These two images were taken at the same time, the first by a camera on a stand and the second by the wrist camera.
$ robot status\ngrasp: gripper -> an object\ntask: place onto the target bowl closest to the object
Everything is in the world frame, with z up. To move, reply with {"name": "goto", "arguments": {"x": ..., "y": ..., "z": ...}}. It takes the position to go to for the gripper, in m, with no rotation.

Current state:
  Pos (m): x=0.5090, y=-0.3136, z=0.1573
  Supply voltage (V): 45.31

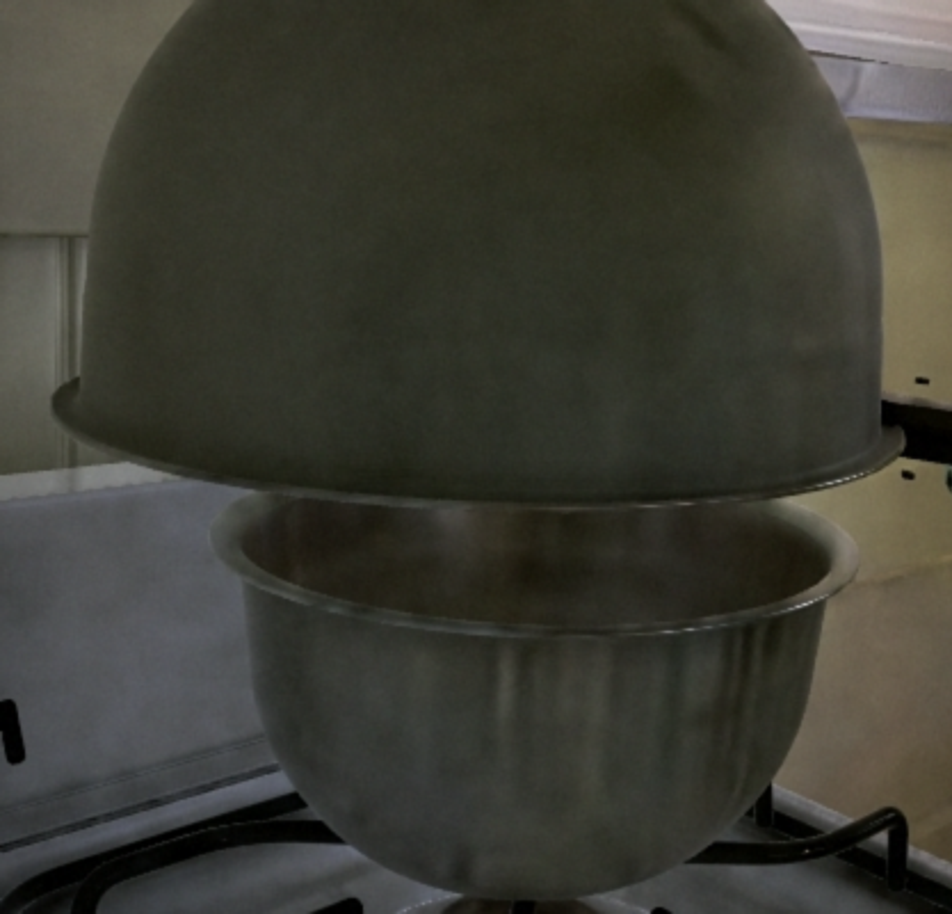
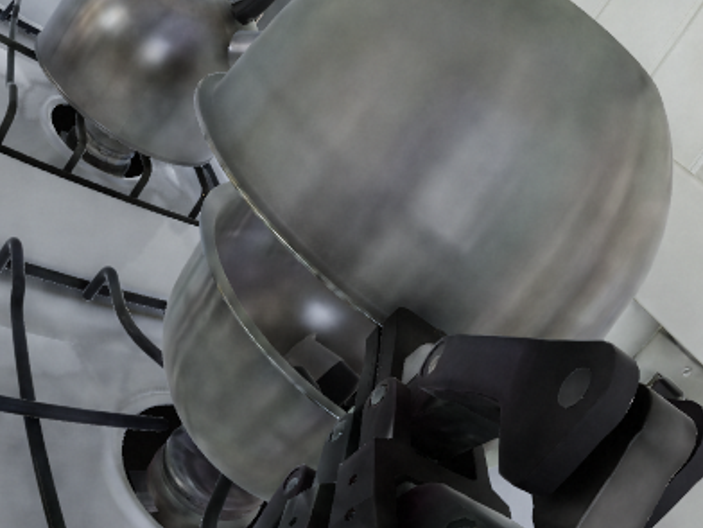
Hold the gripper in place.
{"name": "goto", "arguments": {"x": 0.5090, "y": -0.3136, "z": 0.1573}}
